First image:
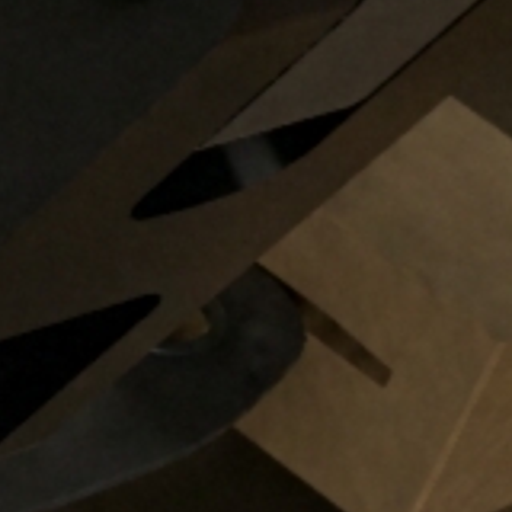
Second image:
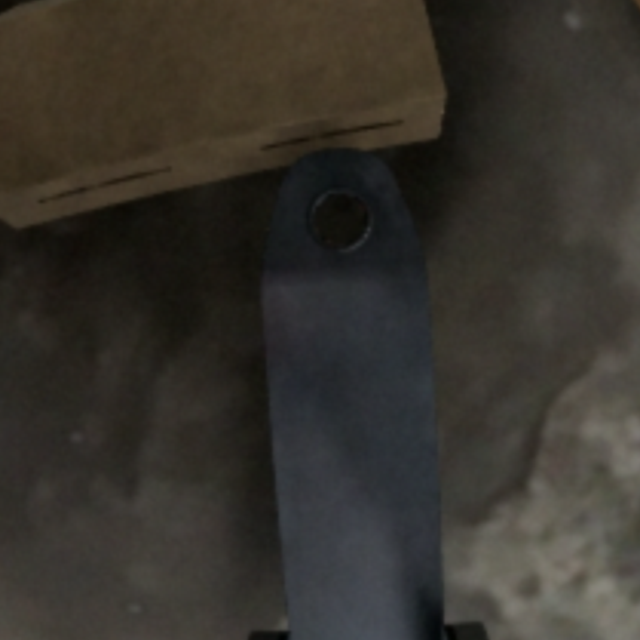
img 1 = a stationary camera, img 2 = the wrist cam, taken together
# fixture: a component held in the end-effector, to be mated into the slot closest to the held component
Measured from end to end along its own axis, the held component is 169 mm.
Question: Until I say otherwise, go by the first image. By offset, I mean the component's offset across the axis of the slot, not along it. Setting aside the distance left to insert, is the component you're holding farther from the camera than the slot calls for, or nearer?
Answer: Nearer

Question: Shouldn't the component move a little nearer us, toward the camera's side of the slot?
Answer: No

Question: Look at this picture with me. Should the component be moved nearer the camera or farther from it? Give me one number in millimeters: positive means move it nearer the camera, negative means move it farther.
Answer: -1.5 mm

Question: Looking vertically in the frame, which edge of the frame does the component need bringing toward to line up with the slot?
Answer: The bottom edge

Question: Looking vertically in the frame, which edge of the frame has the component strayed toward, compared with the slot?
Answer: The top edge

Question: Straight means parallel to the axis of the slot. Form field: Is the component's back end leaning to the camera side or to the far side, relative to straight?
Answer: The back end leans 12° to the far side.

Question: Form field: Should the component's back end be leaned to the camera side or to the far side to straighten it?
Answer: The back end should be leaned 12° to the camera side.
